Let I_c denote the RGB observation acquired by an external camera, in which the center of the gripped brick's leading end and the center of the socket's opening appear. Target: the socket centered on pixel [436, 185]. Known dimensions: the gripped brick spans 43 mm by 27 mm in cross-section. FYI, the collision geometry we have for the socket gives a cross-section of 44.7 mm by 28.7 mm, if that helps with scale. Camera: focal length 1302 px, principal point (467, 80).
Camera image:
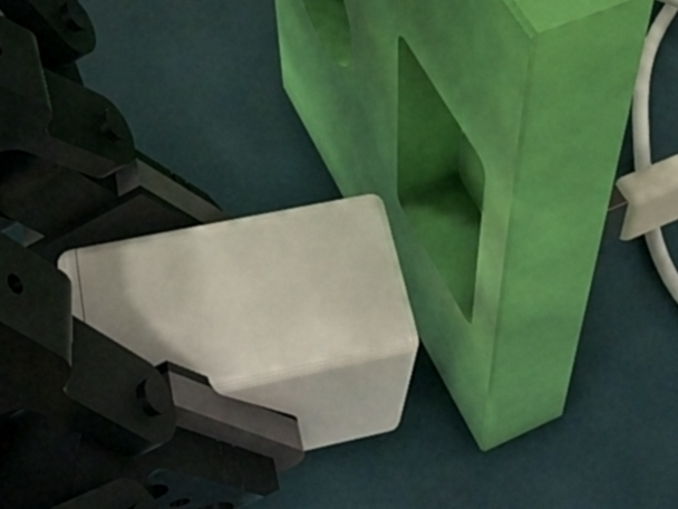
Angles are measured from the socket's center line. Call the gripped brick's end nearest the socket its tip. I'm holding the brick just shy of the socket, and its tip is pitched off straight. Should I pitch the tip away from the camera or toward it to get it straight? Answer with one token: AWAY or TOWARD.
AWAY
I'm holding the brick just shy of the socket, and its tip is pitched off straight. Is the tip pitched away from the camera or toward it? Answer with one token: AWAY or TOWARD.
TOWARD
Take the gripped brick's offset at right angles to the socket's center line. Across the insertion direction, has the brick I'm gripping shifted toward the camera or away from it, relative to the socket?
It has shifted away from the camera.
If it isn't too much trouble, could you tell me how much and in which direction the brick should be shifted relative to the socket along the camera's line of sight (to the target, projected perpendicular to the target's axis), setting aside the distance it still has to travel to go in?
18.6 mm toward the camera
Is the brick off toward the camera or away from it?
away
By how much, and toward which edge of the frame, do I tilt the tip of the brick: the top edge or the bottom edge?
11° toward the top edge
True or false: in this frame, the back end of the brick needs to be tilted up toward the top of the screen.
False
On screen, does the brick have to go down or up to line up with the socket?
Up
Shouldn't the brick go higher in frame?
Yes
